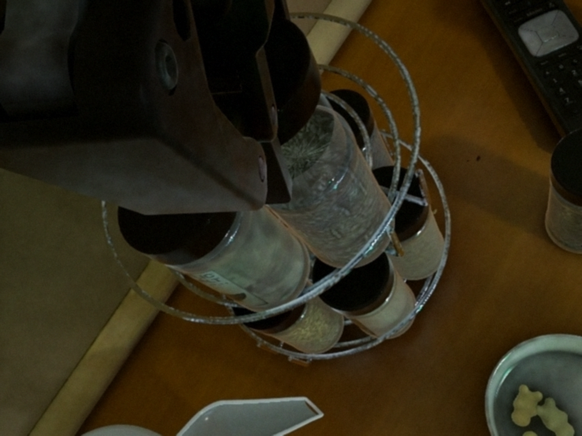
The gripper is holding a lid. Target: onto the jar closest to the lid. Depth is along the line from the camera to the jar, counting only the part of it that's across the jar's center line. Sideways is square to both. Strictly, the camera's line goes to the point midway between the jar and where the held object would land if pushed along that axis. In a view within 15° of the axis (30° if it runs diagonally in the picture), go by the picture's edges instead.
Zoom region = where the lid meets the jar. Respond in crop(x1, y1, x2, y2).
crop(100, 0, 430, 330)
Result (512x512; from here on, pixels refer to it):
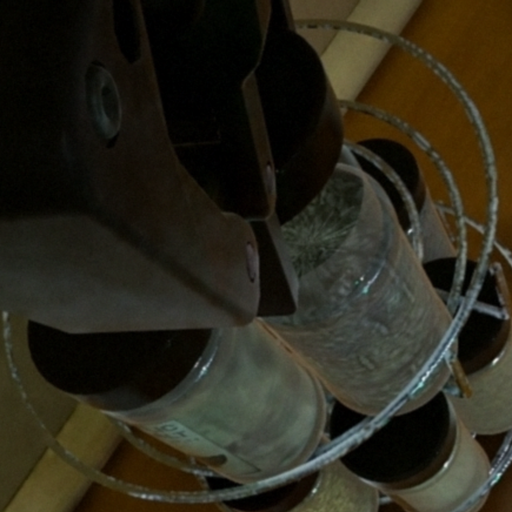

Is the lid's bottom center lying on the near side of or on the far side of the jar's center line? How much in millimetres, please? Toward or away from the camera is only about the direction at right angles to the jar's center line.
1 mm to the near side

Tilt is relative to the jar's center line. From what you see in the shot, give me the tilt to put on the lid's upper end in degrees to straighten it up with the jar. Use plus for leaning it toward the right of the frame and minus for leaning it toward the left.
-5°

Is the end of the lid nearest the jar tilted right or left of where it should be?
left
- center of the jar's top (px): (302, 237)
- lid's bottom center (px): (235, 152)
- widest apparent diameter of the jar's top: 184 px
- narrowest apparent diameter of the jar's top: 145 px
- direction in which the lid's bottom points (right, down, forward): [0.31, 0.43, 0.85]
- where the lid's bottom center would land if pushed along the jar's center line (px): (303, 241)
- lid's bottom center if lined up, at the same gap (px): (234, 148)
